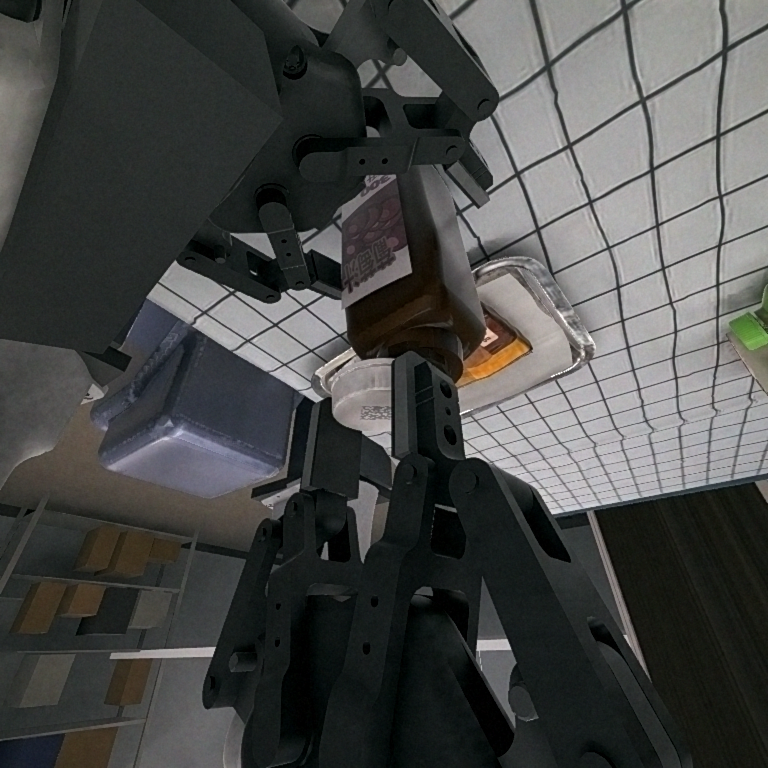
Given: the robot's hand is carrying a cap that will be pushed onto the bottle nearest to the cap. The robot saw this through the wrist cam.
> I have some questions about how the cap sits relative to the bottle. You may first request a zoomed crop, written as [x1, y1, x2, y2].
[240, 260, 480, 500]
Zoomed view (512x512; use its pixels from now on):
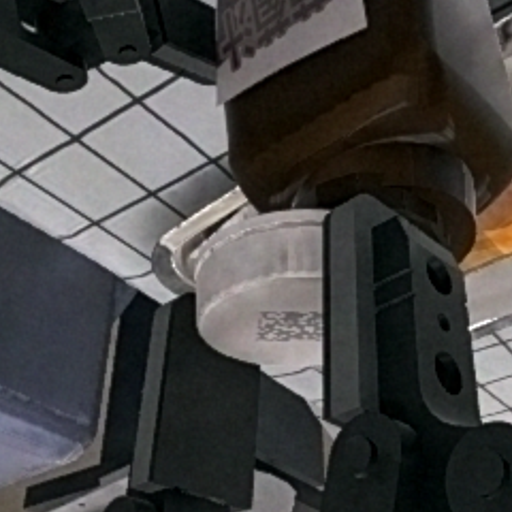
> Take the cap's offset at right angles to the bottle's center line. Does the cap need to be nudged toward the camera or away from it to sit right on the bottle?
Away from it
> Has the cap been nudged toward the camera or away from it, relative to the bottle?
Toward it
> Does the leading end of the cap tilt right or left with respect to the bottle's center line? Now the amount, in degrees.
1.6° left
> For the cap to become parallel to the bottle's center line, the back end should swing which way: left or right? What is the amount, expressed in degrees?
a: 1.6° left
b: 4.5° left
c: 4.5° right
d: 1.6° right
a
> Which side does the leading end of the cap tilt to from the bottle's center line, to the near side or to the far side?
near side
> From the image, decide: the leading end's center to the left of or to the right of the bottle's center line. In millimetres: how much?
14 mm left
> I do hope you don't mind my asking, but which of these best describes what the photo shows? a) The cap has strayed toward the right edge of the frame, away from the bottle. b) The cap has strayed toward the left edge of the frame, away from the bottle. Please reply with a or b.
b
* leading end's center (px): [299, 265]
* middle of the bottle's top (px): [368, 257]
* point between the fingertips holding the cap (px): [288, 300]
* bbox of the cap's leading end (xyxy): [195, 208, 402, 311]
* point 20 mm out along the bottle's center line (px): [375, 341]
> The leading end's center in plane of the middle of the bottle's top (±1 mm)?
no
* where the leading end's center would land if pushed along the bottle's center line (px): [299, 223]
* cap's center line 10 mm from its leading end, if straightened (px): [300, 311]
